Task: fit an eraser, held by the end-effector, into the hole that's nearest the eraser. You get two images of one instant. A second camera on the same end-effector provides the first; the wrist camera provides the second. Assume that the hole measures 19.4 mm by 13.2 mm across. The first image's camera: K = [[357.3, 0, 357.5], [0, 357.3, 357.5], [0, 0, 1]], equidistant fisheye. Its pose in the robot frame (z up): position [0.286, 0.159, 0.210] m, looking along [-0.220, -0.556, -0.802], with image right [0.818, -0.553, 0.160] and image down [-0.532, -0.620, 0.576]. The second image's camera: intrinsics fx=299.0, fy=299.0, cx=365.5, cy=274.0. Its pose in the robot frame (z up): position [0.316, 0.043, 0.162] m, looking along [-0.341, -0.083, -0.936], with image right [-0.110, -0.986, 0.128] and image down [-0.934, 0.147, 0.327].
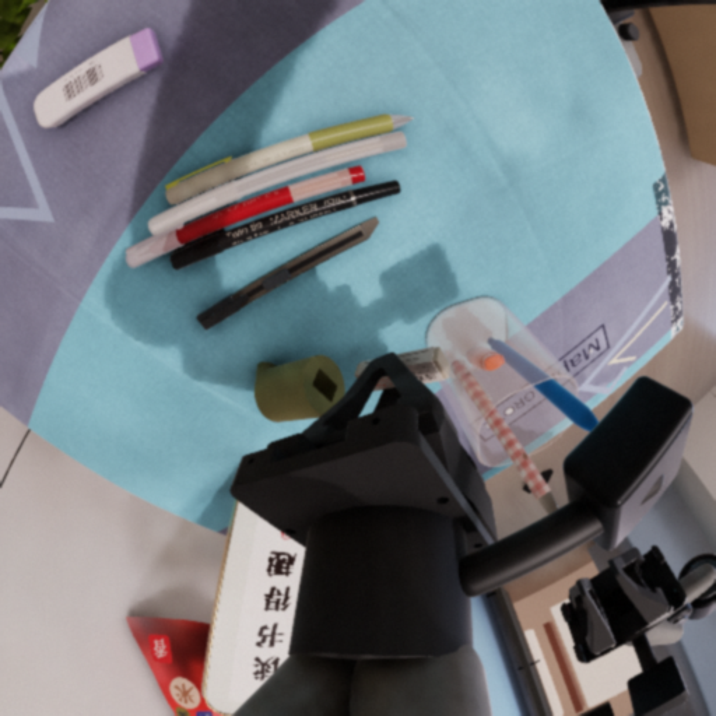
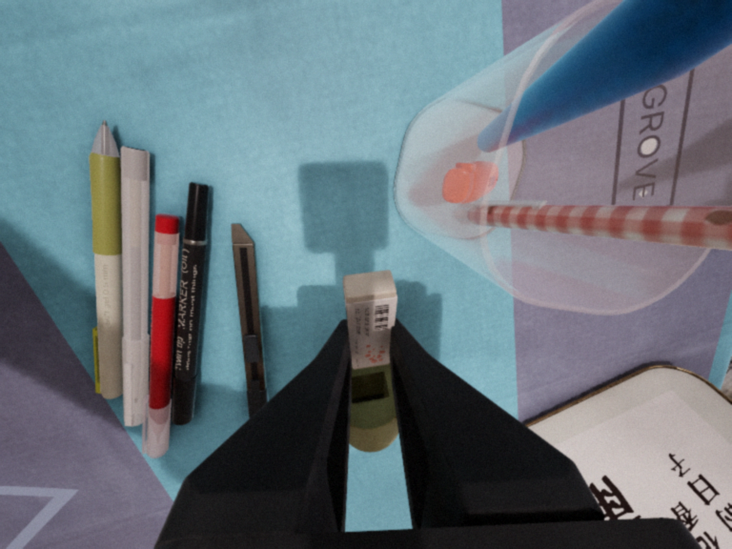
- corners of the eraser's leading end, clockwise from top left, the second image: (350,350), (385,345), (389,364), (353,370)
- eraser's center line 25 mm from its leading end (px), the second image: (369,327)
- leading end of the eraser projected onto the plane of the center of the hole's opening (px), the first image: (328,384)
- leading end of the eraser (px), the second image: (369,357)

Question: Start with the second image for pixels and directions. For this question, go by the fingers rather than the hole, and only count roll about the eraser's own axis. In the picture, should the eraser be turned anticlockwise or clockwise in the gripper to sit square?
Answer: clockwise

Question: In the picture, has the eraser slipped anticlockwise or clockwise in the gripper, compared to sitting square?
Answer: anticlockwise
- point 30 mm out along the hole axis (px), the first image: (364,377)
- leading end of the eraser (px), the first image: (363,377)

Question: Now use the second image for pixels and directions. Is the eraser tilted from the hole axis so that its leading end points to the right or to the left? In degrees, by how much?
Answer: 1° left
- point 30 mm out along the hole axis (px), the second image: (365,360)

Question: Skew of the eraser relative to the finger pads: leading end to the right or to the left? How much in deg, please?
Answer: 1° left

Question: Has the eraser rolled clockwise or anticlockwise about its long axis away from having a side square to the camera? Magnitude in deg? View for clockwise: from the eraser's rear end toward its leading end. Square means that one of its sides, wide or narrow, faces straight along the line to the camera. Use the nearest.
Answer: 9° anticlockwise
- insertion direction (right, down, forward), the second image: [0.04, 0.66, 0.75]
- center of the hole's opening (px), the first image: (325,385)
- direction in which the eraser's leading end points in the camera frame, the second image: [0.01, 0.66, 0.75]
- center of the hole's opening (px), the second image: (367,387)
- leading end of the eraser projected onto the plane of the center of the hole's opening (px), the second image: (371,381)

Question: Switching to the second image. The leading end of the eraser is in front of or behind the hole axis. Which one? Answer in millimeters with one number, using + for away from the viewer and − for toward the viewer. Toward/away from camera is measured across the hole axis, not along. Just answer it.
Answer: 3

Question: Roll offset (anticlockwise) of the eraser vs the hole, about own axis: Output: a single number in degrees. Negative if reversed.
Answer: 0

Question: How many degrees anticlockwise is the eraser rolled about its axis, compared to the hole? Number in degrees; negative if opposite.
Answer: 0

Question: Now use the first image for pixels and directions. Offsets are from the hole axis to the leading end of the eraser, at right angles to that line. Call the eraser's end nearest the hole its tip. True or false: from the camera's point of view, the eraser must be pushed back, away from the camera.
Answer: False

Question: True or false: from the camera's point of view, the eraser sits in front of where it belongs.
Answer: False
